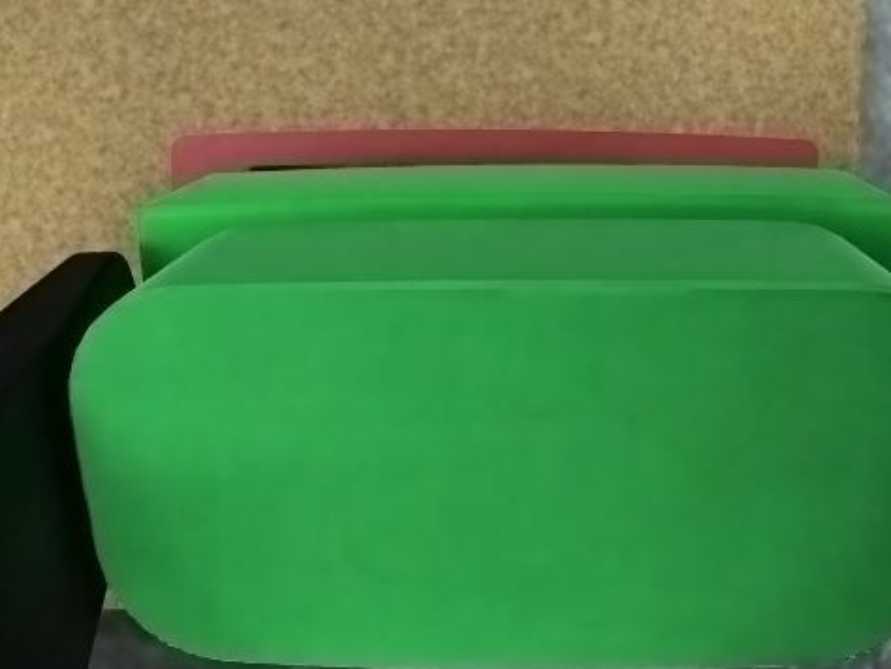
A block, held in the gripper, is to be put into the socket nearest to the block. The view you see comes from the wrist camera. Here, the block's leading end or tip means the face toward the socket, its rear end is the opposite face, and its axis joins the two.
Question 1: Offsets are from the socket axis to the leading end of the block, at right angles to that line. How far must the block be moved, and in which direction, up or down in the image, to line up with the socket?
2 mm down
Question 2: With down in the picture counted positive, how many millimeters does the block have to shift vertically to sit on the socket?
2 mm
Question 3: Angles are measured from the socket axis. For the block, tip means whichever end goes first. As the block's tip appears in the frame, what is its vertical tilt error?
Tip tilted up
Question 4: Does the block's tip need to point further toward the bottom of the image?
Yes
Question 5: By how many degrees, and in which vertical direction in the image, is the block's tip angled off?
4° up
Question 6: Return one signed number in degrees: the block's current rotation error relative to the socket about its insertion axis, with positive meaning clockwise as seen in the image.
-2
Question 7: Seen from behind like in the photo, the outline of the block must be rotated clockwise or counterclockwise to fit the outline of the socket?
clockwise
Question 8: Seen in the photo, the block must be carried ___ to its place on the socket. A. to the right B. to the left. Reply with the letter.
A
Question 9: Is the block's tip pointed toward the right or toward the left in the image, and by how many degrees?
Toward the right, 11°
